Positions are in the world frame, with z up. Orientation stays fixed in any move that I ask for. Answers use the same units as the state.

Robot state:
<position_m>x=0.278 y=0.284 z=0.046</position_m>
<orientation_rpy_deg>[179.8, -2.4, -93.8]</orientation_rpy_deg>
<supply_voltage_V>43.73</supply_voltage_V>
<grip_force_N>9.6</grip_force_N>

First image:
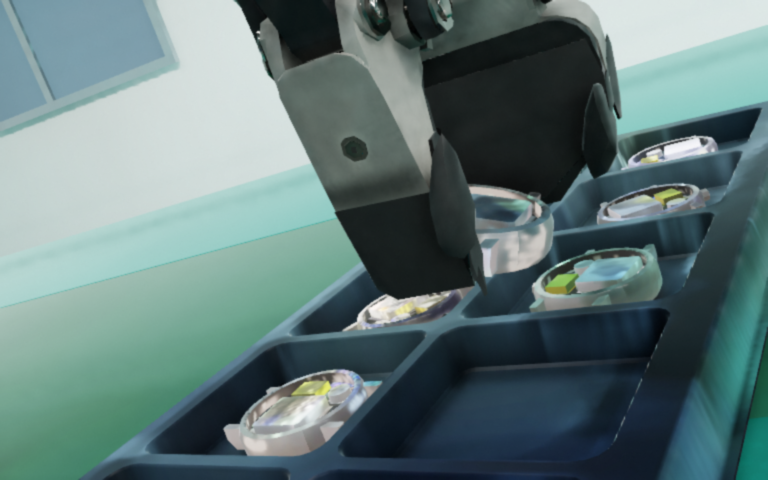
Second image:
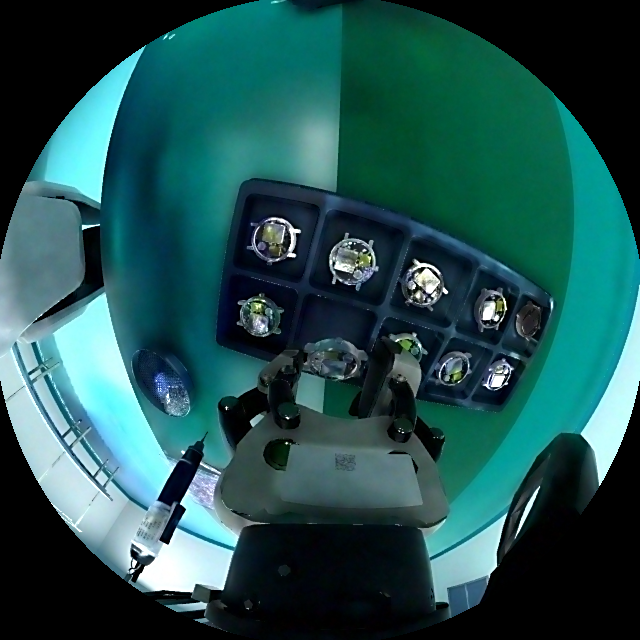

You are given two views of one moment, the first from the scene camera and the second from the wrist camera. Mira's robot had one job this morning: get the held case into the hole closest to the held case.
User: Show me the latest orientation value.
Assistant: [179.8, -2.4, -93.8]

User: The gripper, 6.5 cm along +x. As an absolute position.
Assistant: x=0.343 y=0.284 z=0.046
